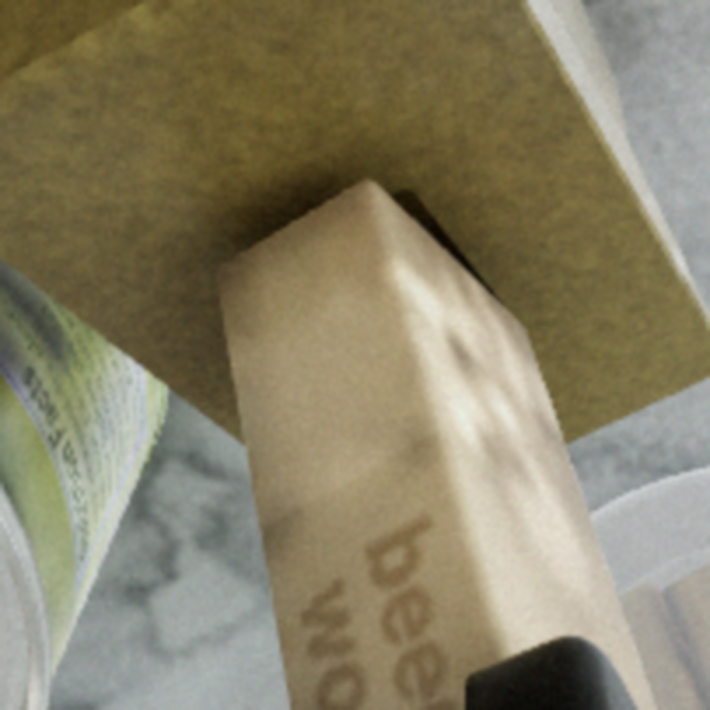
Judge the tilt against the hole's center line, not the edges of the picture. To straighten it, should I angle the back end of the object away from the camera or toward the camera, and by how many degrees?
Away from the camera, 5 degrees
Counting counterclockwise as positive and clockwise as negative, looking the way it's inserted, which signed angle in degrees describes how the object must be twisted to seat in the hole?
-6°
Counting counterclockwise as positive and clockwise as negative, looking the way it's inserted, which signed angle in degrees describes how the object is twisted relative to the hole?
6°
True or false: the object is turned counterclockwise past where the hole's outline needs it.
True
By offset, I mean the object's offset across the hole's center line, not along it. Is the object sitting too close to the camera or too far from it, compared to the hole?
Too close
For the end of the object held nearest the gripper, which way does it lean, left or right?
left
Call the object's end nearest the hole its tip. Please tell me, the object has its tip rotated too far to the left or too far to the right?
Too far to the right.
